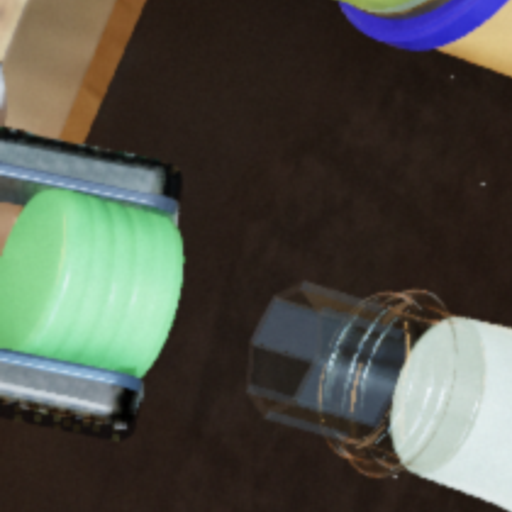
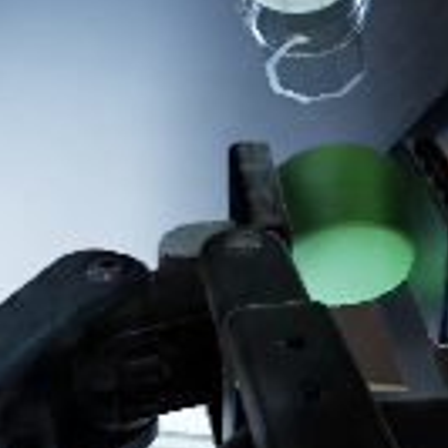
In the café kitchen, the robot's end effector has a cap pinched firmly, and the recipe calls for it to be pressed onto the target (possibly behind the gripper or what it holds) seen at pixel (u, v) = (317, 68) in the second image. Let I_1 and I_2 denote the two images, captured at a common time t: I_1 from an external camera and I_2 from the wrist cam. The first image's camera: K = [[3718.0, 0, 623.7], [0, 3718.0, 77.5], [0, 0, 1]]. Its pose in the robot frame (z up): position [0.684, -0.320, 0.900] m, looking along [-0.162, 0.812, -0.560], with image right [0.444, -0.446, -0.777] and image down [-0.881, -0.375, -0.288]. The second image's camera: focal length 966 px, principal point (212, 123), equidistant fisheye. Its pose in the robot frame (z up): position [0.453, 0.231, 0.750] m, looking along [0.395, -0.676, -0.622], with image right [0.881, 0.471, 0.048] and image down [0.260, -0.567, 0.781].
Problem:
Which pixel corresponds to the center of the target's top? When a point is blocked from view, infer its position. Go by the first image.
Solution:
(284, 349)
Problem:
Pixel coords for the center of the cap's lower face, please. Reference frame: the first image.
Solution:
(142, 301)
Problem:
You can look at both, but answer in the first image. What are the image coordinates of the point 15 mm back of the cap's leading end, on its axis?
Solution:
(44, 275)
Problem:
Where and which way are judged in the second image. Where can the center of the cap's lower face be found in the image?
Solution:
(333, 188)
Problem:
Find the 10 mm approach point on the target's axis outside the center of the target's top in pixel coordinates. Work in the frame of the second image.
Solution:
(323, 108)
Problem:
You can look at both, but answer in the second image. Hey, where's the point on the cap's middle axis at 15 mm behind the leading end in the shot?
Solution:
(343, 255)
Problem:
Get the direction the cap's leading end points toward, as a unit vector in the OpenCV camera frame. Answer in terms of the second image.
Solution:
[-0.04, -0.72, 0.70]
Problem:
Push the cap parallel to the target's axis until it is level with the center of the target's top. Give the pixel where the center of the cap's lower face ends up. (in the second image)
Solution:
(316, 79)
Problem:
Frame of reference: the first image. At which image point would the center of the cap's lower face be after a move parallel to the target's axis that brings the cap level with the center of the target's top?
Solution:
(296, 347)
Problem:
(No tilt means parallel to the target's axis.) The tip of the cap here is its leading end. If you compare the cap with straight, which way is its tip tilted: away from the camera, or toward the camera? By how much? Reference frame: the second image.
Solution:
Away from the camera, 6 degrees
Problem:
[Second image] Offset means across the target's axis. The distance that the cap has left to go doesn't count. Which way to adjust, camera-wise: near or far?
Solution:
Near.
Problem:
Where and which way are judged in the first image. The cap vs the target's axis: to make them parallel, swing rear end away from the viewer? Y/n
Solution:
no
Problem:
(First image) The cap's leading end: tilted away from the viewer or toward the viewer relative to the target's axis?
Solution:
toward
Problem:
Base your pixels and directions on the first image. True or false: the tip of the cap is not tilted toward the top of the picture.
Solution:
False
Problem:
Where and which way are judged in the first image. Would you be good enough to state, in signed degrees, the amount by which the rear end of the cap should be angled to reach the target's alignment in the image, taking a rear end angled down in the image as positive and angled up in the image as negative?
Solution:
-2°
